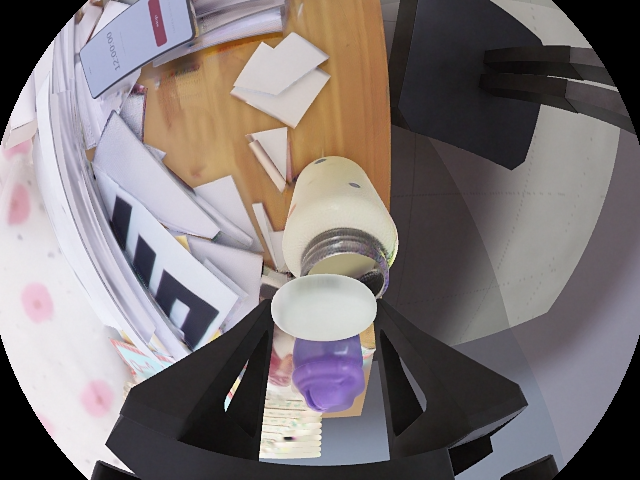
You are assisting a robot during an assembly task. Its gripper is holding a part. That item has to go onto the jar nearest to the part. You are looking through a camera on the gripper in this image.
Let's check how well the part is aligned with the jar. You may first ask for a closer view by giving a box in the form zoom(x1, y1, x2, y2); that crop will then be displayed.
zoom(210, 140, 430, 360)
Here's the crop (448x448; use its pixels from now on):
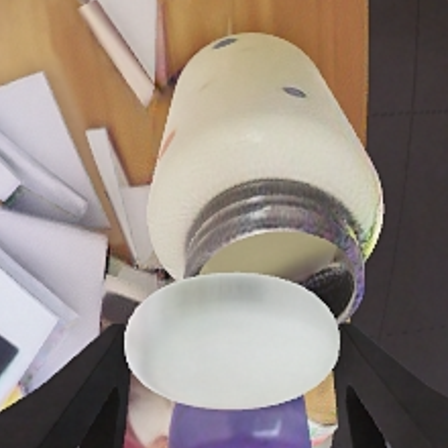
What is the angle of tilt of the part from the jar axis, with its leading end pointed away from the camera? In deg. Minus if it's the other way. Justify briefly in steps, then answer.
If it were straight, the part would be seen about 49° from end-on
It's seen about 59° from end-on
Its rear end leans 59 - 49 = 10° away from the camera, so its leading end points towards the camera
So: -10
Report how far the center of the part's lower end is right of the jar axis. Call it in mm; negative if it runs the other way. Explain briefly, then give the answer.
Leading end at (231, 323), jar at (276, 296)
Gap along the axis ≈ 9.6 mm
Pushed straight on, it lands at (231, 296)
Its miss has a component of 45.4 px left
Scale that way ≈ 3.84 px/mm
Offset = 45.4 / 3.84 = 11.8 mm
So: -11.8
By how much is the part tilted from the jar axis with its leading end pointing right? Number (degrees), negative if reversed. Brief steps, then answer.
Leading end at (231, 323)
10 mm back along its center line: (232, 360)
If it were straight, that would be at (232, 356)
The difference has a component of 1.0 px left
At about 4.32 px/mm, that's 1.0 / 4.32 = 0.2 mm
Its rear end leans asin(0.2 / 10) = 1° that way, so its leading end points right
So: +1
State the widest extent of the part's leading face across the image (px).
186 px
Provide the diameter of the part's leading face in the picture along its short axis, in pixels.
97 px
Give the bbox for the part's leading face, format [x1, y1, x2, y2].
[138, 267, 324, 364]
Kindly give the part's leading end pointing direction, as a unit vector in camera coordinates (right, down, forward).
[0.00, -0.70, 0.72]
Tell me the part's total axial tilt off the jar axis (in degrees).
10 deg
